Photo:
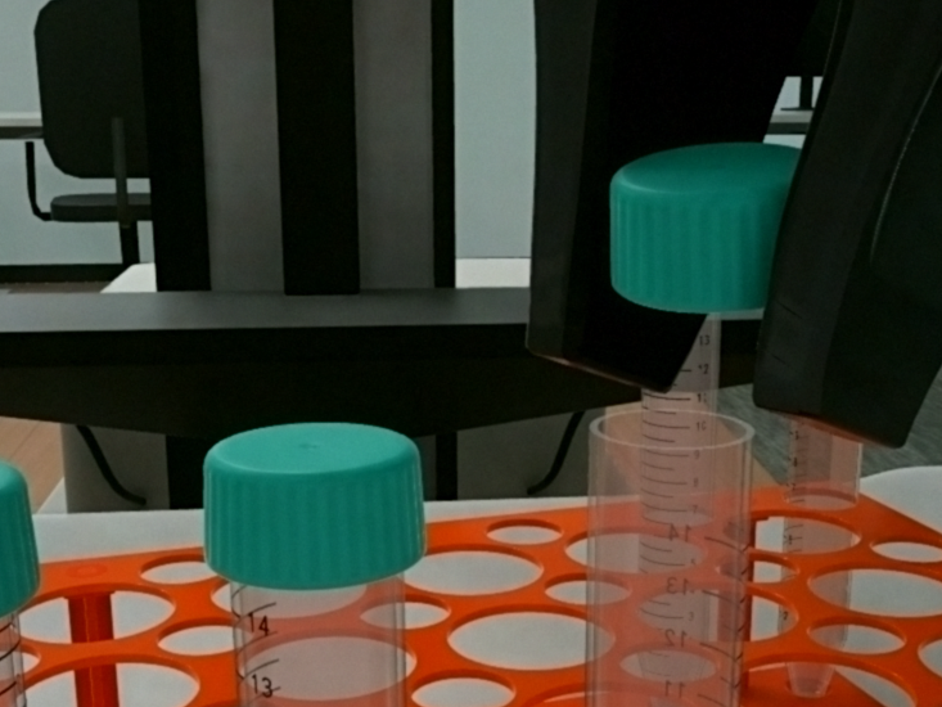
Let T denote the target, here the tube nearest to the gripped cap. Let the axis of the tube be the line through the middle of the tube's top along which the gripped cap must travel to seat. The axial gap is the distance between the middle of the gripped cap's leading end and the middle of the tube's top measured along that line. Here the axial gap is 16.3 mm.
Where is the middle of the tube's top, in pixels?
[671, 428]
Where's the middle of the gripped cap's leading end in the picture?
[721, 275]
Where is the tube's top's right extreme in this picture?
[755, 431]
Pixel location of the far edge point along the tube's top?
[673, 409]
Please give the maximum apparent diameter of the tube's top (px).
164
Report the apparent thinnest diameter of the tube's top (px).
40
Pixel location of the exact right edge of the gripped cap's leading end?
[835, 269]
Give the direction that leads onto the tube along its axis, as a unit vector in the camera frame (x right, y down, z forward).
[0.00, 0.96, 0.26]
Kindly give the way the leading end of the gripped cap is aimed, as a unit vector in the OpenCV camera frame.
[0.10, 0.90, 0.42]
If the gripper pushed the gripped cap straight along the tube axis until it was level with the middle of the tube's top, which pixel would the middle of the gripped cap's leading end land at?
[714, 439]
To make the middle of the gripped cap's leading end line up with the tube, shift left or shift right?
Left
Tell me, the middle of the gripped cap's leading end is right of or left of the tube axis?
Right
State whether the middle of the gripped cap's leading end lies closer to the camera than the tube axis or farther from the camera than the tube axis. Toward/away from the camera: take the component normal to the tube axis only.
Closer
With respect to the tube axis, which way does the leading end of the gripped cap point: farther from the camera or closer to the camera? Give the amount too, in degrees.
11 degrees farther
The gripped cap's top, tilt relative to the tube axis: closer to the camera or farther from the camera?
Closer
